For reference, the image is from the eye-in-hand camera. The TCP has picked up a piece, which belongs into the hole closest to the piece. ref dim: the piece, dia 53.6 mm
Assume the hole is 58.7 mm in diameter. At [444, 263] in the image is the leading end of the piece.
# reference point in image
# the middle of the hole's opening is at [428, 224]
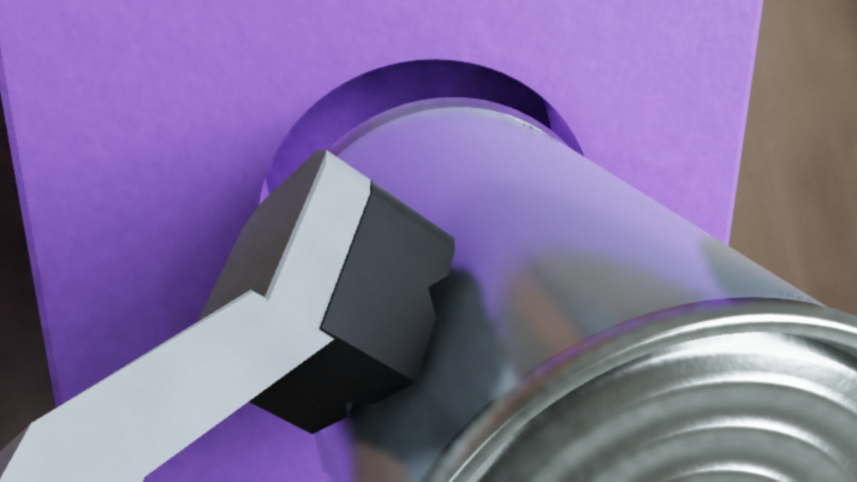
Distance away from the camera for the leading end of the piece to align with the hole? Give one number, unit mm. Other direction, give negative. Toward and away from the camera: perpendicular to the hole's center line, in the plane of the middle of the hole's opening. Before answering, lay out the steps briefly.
Leading end at [444, 263], hole at [428, 224]
Gap along the axis ≈ 16.8 mm
Pushed straight in, it lands at [431, 220]
Its miss has a component of 2.3 px towards the camera
Scale that way ≈ 5.19 px/mm
Offset = 2.3 / 5.19 = 0.4 mm
Answer: 0.4
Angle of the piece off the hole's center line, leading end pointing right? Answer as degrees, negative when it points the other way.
-7
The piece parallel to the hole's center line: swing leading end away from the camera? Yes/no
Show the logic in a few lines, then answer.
If it were straight, the piece would be seen about 28° from end-on
It's seen about 23° from end-on
Its back end leans 28 - 23 = 5° towards the camera, so its leading end points away from the camera
Answer: no
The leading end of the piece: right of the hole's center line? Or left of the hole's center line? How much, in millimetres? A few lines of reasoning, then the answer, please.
Leading end at [444, 263], hole at [428, 224]
Gap along the axis ≈ 16.8 mm
Pushed straight in, it lands at [431, 220]
Its miss has a component of 3.8 px right
Scale that way ≈ 5.73 px/mm
Offset = 3.8 / 5.73 = 0.7 mm
Answer: right, 0.7 mm
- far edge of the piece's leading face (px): [488, 404]
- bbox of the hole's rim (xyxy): [258, 59, 592, 368]
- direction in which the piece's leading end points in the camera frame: [-0.22, -0.28, 0.93]
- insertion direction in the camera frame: [-0.12, -0.41, 0.91]
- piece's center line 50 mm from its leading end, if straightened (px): [503, 459]
